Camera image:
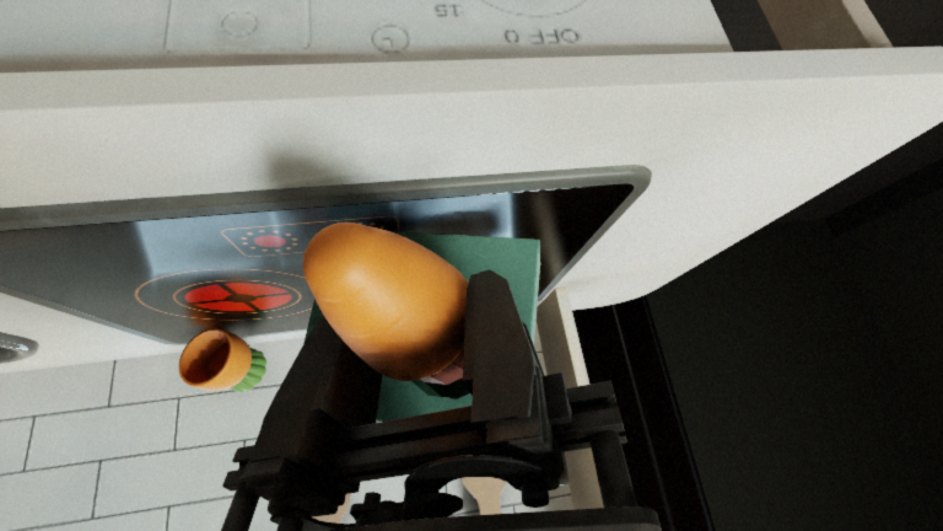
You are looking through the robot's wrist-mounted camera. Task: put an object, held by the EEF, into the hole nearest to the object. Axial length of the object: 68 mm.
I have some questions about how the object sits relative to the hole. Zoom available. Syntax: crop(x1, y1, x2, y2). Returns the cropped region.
crop(240, 150, 570, 480)
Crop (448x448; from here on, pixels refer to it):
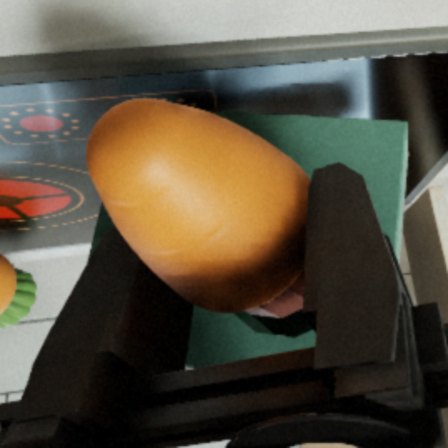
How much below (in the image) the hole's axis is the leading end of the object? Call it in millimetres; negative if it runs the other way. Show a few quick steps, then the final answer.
Leading end at (278, 253), hole at (285, 259)
Gap along the axis ≈ 3.1 mm
Pushed straight in, it lands at (280, 255)
Its miss has a component of 4.3 px up in the image
Scale that way ≈ 3.92 px/mm
Offset = 4.3 / 3.92 = 1.1 mm
Answer: -1.1
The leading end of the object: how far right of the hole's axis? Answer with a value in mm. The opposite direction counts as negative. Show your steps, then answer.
Leading end at (278, 253), hole at (285, 259)
Gap along the axis ≈ 3.1 mm
Pushed straight in, it lands at (280, 255)
Its miss has a component of 5.0 px left
Scale that way ≈ 3.81 px/mm
Offset = 5.0 / 3.81 = 1.3 mm
Answer: -1.3
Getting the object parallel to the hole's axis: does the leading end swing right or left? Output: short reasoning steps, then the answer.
Leading end at (278, 253)
50 mm back along its center line: (175, 171)
If it were straight, that would be at (212, 208)
The difference has a component of 41.9 px left
At about 5.48 px/mm, that's 41.9 / 5.48 = 7.6 mm
Its back end leans asin(7.6 / 50) = 9° that way, so its leading end points right
Answer: left
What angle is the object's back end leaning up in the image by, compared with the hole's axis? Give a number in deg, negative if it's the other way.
8
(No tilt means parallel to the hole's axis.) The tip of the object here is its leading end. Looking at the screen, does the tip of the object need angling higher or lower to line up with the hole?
Higher
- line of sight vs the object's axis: 28°
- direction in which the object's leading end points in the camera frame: [0.31, 0.43, 0.85]
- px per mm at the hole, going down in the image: 3.9
